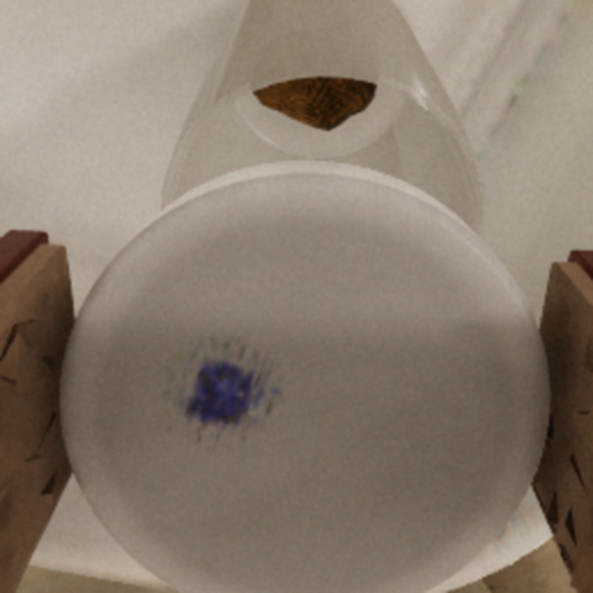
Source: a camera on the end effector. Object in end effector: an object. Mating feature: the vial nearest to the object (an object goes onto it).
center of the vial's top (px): (324, 226)
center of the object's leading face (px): (307, 380)
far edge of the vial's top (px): (324, 347)
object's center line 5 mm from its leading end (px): (307, 402)
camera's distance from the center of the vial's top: 8.5 cm
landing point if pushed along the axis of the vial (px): (308, 253)
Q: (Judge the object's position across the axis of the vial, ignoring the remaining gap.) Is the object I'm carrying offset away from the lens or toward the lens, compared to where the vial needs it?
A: It's offset away from the lens.
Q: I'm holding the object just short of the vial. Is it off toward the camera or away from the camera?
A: It's off away from the camera.
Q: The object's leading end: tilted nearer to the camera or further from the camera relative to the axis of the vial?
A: further
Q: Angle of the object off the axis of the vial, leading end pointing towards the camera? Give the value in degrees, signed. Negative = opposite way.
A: -21
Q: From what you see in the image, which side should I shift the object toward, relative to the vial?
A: The right
